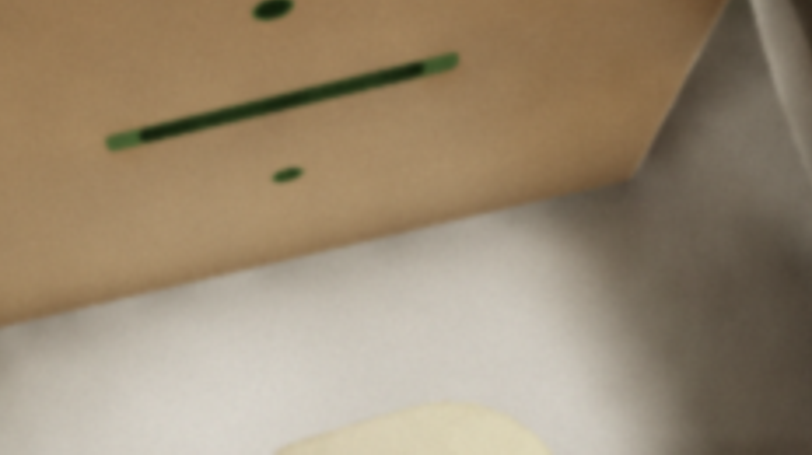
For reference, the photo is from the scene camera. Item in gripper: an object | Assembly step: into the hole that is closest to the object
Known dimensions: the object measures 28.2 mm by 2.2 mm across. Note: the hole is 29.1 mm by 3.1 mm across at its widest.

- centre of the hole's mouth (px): (281, 102)
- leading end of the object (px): (360, 423)
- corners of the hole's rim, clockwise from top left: (137, 130), (425, 60), (423, 75), (142, 143)
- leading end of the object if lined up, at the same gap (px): (380, 424)
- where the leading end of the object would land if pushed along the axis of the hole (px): (263, 98)

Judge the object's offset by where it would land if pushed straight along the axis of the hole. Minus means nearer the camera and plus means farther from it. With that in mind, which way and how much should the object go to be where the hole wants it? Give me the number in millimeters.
+2 mm

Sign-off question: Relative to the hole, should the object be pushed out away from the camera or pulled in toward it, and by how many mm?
Out away from the camera, 2 mm

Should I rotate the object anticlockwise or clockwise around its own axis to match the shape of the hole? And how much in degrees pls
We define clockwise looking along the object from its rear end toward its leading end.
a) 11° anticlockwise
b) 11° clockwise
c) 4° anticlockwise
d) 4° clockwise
b

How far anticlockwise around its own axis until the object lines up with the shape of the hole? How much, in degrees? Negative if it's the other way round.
-11

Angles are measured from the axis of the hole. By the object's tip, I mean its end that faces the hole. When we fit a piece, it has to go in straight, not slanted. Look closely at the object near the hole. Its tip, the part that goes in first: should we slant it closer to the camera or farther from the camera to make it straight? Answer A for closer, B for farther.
A

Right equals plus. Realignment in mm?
2 mm
